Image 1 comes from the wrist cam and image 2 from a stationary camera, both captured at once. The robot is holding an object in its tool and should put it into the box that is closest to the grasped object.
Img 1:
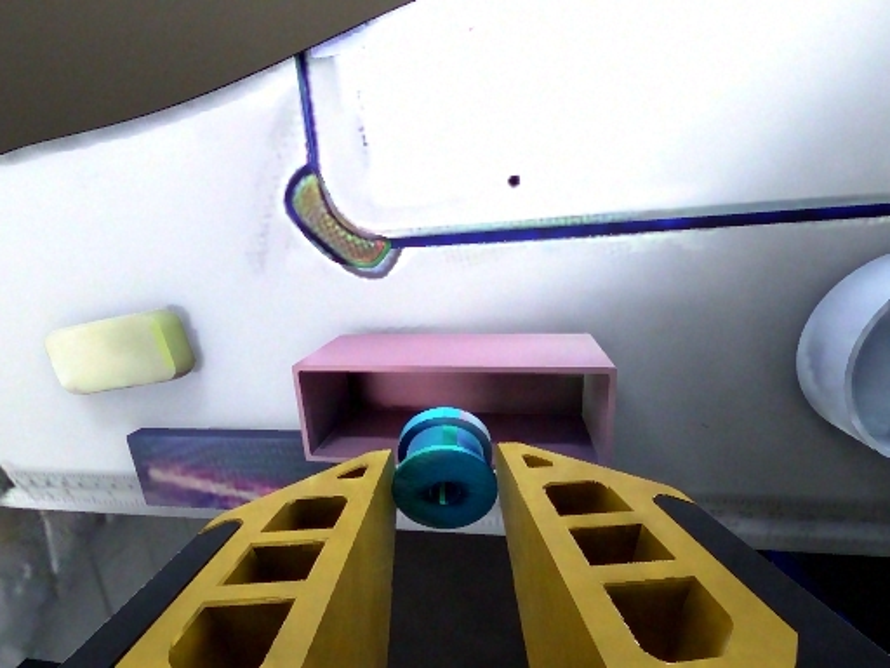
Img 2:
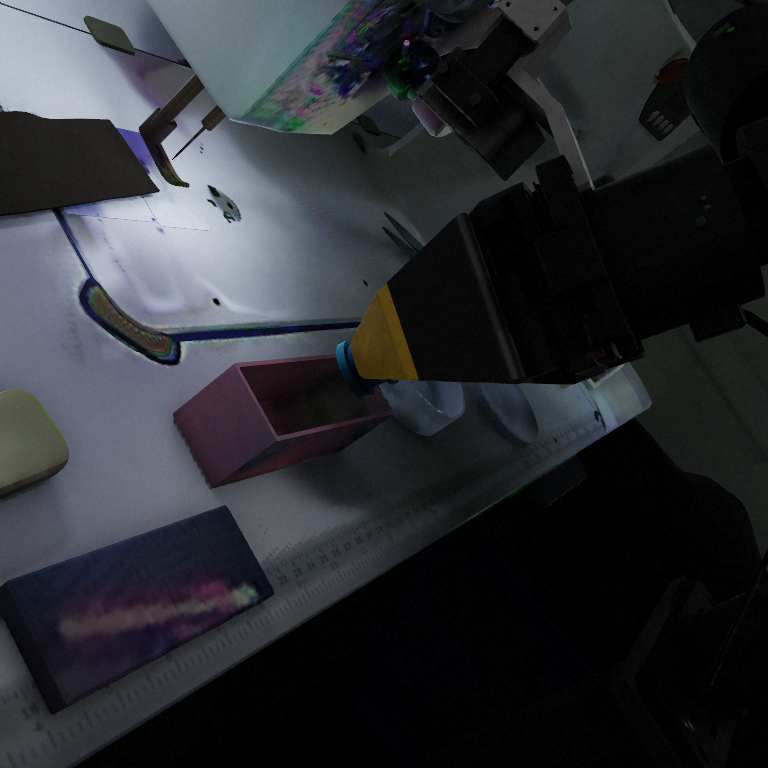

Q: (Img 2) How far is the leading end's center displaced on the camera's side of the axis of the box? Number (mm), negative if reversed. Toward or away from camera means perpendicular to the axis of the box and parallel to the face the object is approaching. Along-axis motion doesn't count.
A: -2.0

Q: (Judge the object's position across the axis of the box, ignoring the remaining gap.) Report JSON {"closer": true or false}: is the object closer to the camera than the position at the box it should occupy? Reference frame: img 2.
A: {"closer": false}

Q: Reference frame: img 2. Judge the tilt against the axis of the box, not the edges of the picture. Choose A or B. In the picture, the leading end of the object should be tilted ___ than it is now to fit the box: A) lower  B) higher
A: A

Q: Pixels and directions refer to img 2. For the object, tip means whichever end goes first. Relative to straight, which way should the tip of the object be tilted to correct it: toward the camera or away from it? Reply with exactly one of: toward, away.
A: away

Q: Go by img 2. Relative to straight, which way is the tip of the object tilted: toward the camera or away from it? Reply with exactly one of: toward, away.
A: toward
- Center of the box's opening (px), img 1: (446, 418)
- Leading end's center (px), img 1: (445, 446)
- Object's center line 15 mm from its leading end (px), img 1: (444, 491)
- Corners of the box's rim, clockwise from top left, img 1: (297, 370), (610, 373), (604, 470), (310, 456)
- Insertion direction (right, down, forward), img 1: [0.15, -0.26, 0.95]
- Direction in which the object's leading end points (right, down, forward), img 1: [0.01, -0.40, 0.91]
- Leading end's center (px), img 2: (352, 371)
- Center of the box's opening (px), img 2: (322, 391)
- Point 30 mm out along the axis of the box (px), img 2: (377, 350)
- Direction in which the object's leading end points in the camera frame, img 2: [-0.86, 0.40, 0.33]
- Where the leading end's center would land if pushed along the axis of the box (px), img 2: (325, 390)
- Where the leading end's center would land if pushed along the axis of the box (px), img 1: (452, 419)
